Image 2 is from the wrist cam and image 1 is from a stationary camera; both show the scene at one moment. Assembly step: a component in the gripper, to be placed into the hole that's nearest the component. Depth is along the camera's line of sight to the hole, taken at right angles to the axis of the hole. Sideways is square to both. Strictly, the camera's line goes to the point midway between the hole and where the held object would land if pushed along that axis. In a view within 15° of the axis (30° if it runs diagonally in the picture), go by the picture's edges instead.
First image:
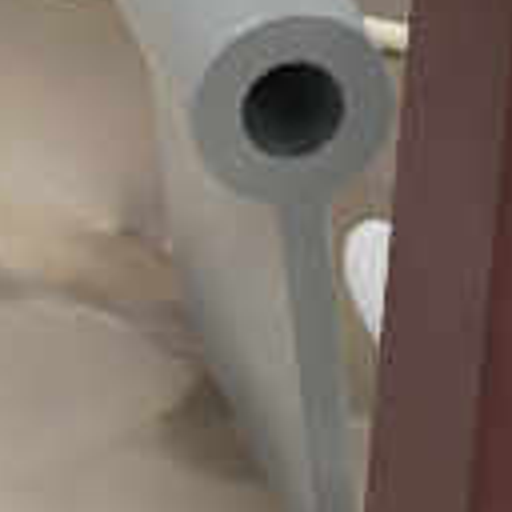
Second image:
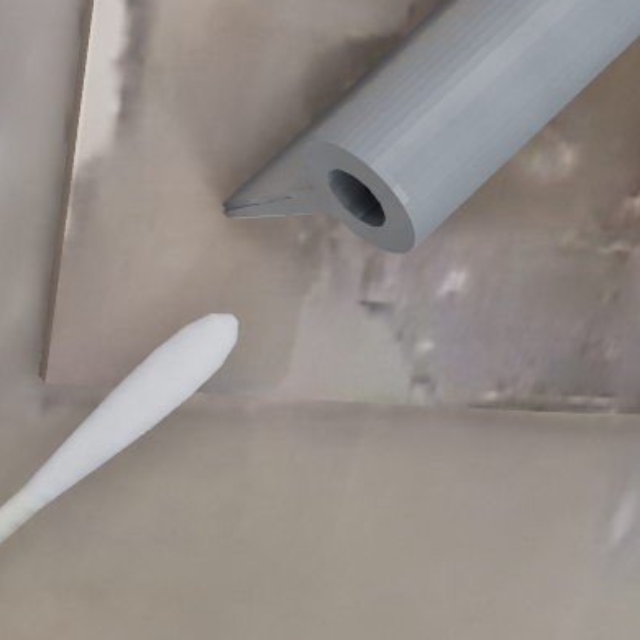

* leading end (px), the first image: [367, 235]
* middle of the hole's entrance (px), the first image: [293, 110]
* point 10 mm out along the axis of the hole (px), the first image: [332, 180]
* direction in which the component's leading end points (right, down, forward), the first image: [-0.23, -0.50, 0.83]
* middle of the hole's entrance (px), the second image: [355, 198]
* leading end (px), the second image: [234, 318]
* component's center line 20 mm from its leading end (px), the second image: [55, 477]
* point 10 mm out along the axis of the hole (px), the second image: [269, 279]
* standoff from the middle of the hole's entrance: 13.9 mm
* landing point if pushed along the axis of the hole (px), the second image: [351, 208]
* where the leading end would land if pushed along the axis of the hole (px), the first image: [313, 136]
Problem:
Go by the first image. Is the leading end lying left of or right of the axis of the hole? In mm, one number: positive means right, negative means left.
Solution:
0.3
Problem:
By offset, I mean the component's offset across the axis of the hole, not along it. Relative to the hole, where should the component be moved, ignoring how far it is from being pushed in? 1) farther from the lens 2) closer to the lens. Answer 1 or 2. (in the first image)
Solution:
2
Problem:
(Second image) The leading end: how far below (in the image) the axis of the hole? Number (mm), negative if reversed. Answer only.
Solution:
0.4
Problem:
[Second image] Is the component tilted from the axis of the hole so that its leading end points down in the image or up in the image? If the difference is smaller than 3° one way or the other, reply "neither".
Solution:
neither
